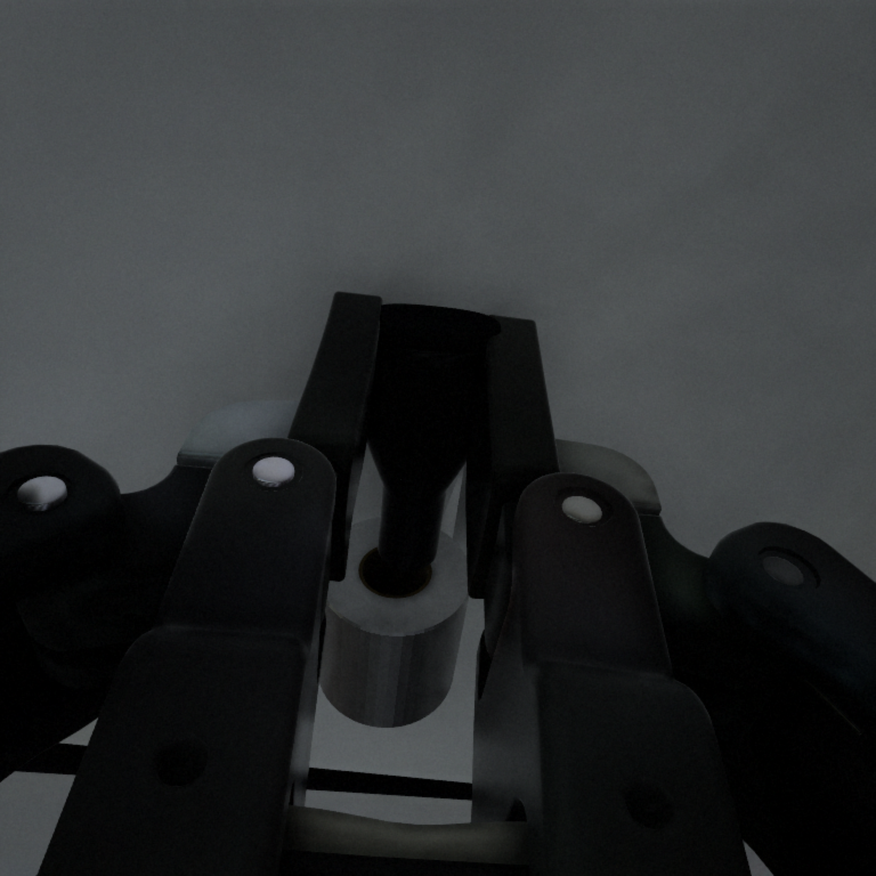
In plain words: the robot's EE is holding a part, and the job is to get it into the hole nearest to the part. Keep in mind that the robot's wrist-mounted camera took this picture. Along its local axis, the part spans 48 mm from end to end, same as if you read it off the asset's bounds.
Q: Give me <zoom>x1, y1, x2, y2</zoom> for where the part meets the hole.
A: <zoom>190, 380, 590, 780</zoom>
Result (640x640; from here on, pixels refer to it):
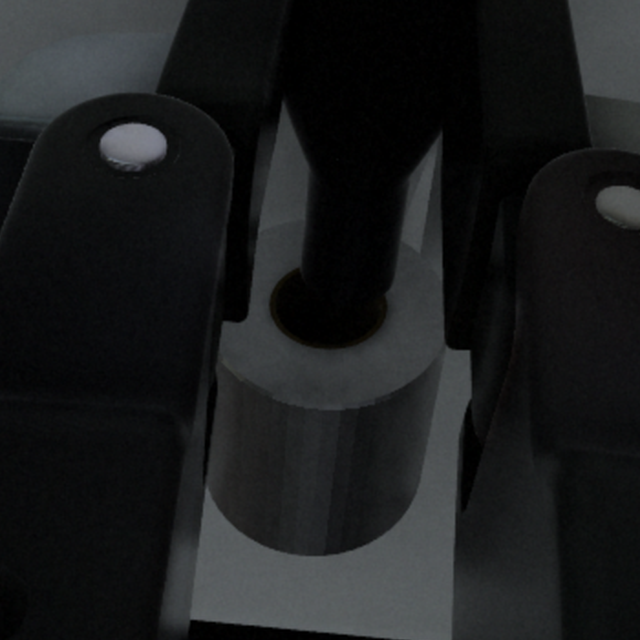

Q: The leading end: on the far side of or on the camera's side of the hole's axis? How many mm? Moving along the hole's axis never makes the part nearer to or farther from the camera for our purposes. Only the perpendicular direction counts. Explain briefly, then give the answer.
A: Leading end at [348, 271], hole at [328, 303]
Gap along the axis ≈ 11.3 mm
Pushed straight in, it lands at [340, 336]
Its miss has a component of 31.7 px towards the camera
Scale that way ≈ 6.39 px/mm
Offset = 31.7 / 6.39 = 5.0 mm
So: 5.0 mm to the camera's side

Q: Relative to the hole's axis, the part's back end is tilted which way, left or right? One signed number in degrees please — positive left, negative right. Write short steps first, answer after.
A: Leading end at [348, 271]
30 mm back along its center line: [373, 60]
If it were straight, that would be at [371, 58]
The difference has a component of 2.5 px right
At about 10.33 px/mm, that's 2.5 / 10.33 = 0.2 mm
Its back end leans asin(0.2 / 30) = 0° that way
So: 0

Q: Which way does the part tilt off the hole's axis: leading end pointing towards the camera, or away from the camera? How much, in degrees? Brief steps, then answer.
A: Leading end at [348, 271]
30 mm back along its center line: [373, 60]
If it were straight, that would be at [371, 58]
The difference has a component of 1.9 px towards the camera
At about 6.09 px/mm, that's 1.9 / 6.09 = 0.3 mm
Its back end leans asin(0.3 / 30) = 1° that way, so its leading end points away from the camera
So: 1 deg away

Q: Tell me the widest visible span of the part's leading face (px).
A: 95

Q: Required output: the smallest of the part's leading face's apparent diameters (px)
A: 70

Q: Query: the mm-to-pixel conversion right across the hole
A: 8.2

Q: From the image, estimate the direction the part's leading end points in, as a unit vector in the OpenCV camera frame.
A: [-0.11, 0.78, 0.62]
